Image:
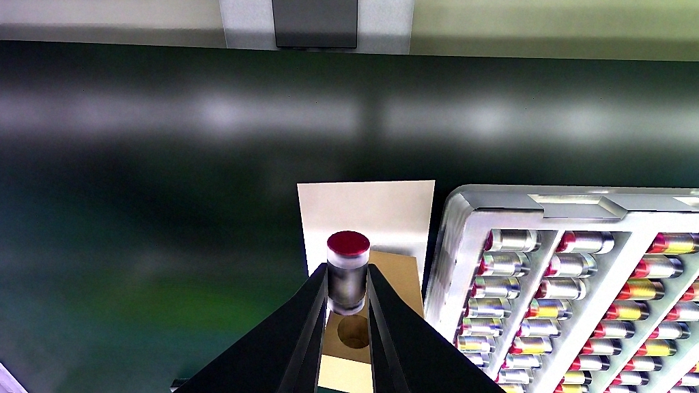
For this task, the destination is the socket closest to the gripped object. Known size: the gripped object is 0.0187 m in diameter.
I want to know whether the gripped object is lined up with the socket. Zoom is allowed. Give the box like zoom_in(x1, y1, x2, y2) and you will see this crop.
zoom_in(260, 223, 430, 393)
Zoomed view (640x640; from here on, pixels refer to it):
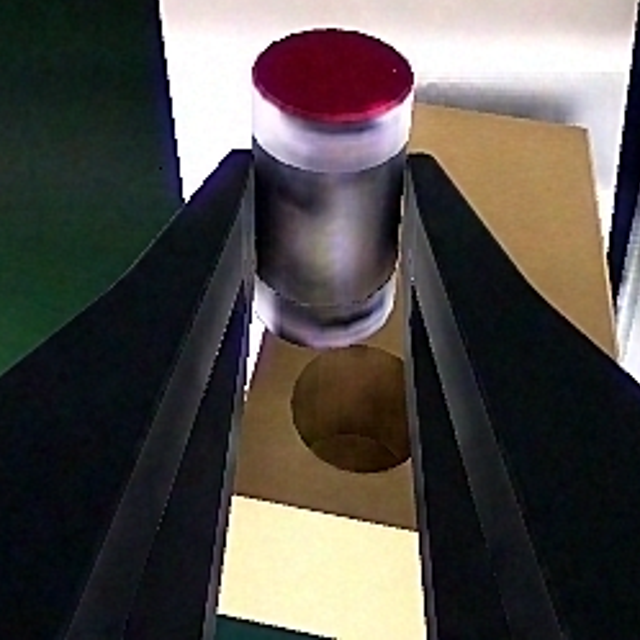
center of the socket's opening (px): [360, 404]
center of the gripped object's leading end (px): [321, 291]
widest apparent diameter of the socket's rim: 142 px
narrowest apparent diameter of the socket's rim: 127 px
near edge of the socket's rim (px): [356, 473]
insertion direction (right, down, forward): [-0.06, 0.90, 0.43]
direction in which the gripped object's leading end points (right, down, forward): [-0.05, 0.92, 0.39]
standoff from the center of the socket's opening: 21.2 mm
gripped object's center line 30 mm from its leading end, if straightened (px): [335, 103]
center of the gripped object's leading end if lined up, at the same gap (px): [372, 294]
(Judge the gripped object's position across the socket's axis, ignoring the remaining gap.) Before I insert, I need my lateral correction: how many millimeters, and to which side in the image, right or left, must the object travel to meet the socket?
6.6 mm, right
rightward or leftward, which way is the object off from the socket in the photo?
leftward
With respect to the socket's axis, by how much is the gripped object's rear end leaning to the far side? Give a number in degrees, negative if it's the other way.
3
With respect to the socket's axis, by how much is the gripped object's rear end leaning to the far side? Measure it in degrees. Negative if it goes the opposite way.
3
